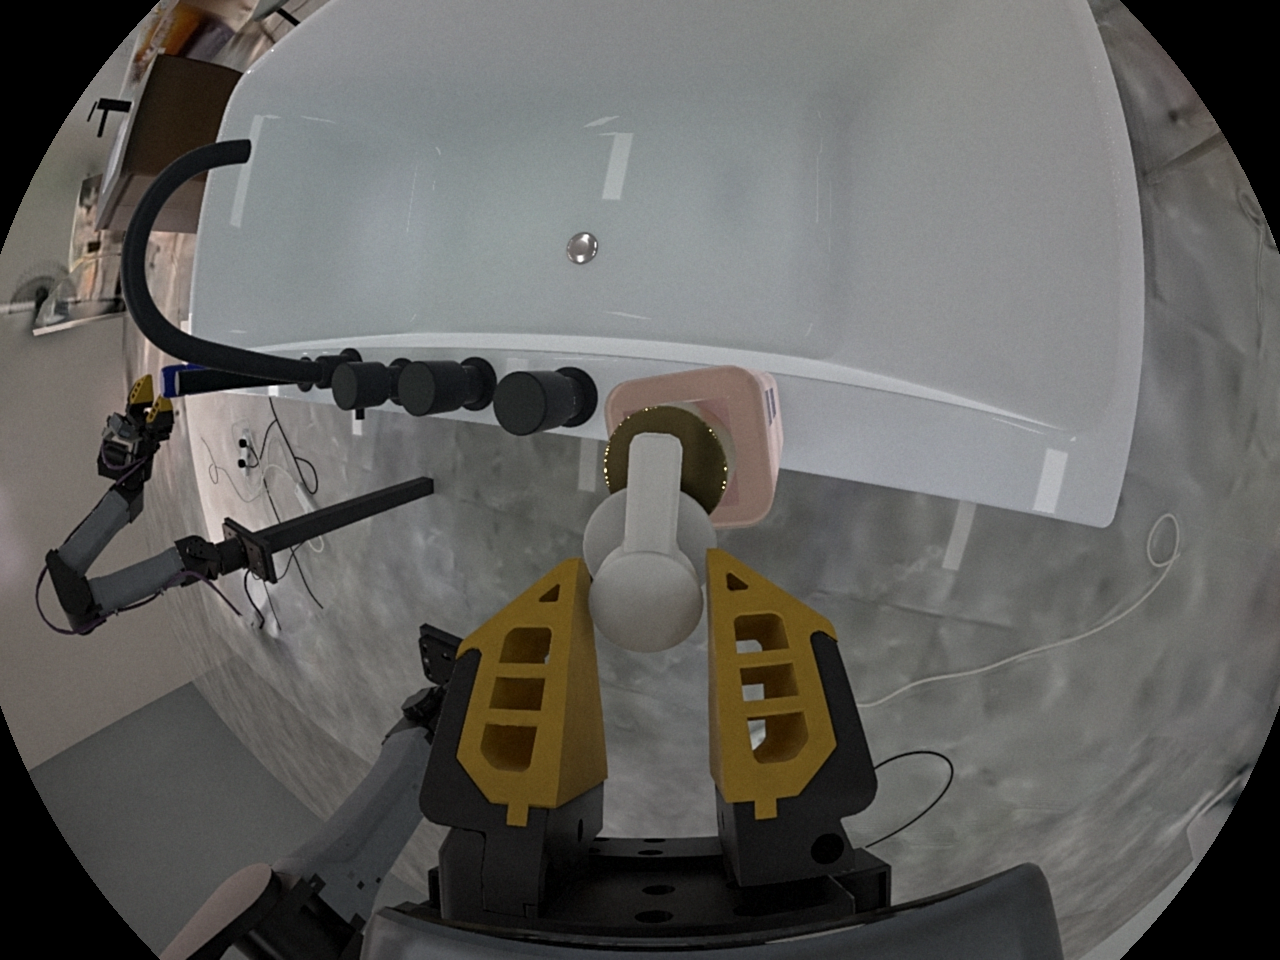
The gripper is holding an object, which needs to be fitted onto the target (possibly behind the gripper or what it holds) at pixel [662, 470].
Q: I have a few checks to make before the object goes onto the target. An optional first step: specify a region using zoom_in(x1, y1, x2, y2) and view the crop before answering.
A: zoom_in(400, 270, 810, 680)
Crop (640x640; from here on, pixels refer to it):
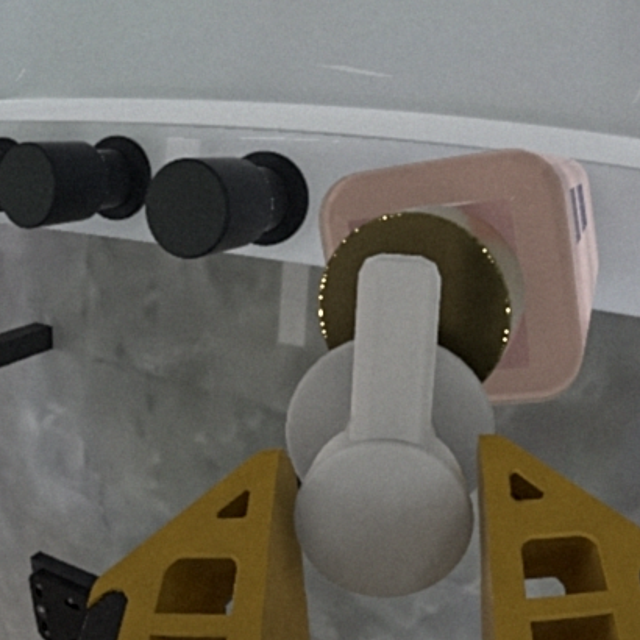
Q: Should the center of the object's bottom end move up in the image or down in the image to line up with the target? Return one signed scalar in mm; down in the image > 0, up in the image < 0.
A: -23.4
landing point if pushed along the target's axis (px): [401, 421]
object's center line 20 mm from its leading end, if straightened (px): [356, 473]
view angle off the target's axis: 20°
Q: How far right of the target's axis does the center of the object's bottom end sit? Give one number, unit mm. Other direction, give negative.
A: -1.5
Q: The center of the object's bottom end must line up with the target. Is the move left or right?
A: right
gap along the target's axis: 8.0 mm
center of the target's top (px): [410, 313]
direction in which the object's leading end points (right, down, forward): [0.05, -0.23, 0.97]
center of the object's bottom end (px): [390, 434]
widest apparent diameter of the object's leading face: 207 px
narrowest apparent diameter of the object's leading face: 192 px
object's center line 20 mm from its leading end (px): [387, 476]
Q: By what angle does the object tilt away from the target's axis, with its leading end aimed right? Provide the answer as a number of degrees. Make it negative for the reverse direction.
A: -16
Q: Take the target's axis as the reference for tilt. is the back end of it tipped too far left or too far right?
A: right
